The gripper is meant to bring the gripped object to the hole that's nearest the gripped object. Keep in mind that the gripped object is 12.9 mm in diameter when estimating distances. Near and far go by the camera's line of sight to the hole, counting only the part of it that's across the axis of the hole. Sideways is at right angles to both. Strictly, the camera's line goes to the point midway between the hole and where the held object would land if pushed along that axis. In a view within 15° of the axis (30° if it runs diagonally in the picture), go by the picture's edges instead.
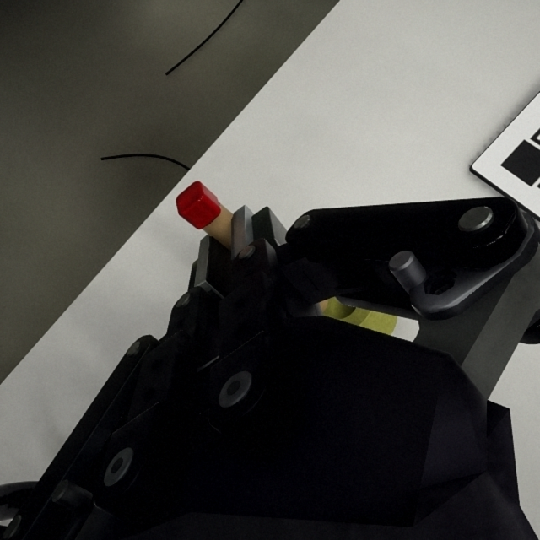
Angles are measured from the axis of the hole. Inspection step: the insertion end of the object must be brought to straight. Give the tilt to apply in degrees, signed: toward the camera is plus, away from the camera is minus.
11°
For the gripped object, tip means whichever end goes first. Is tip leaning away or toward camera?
away
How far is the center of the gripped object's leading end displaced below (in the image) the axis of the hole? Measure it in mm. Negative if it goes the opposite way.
8.6
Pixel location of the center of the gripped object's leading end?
(315, 303)
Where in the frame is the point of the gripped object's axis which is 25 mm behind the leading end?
(285, 278)
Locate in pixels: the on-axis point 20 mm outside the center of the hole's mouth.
(318, 281)
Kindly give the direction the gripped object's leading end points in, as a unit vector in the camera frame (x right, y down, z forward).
[0.56, 0.47, 0.68]
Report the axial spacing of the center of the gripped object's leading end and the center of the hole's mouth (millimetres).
13.7
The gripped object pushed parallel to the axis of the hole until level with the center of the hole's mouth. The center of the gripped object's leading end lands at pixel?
(333, 318)
